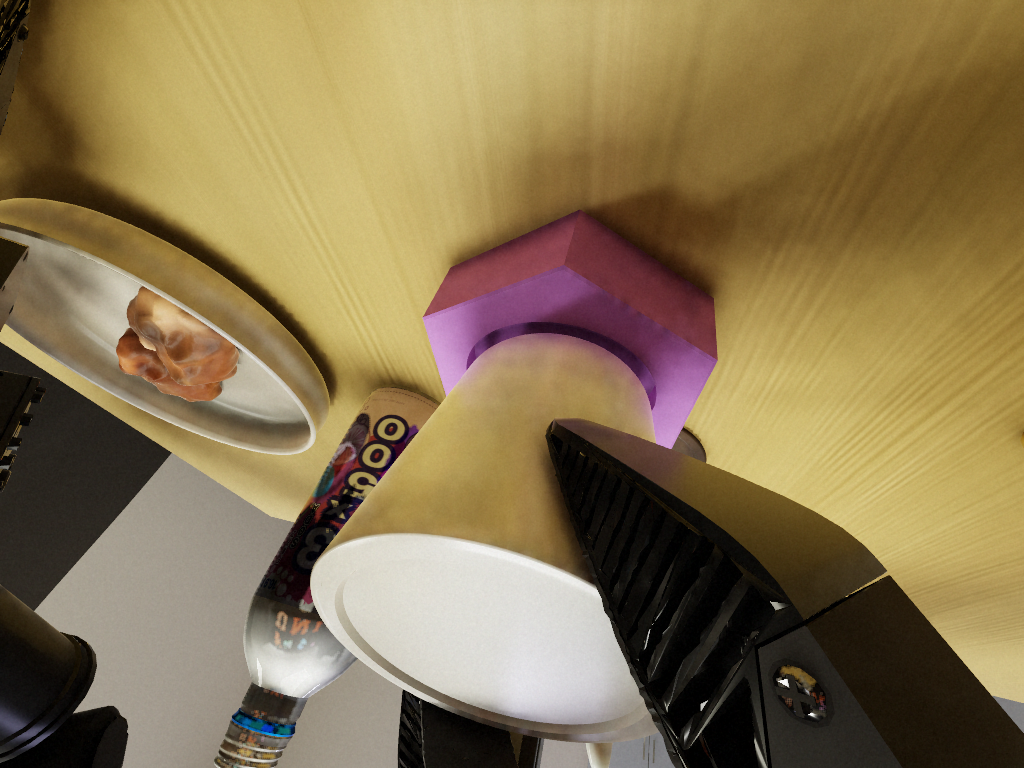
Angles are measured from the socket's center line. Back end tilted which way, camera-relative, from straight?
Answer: Toward the camera.

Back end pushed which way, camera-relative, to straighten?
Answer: Away from the camera.
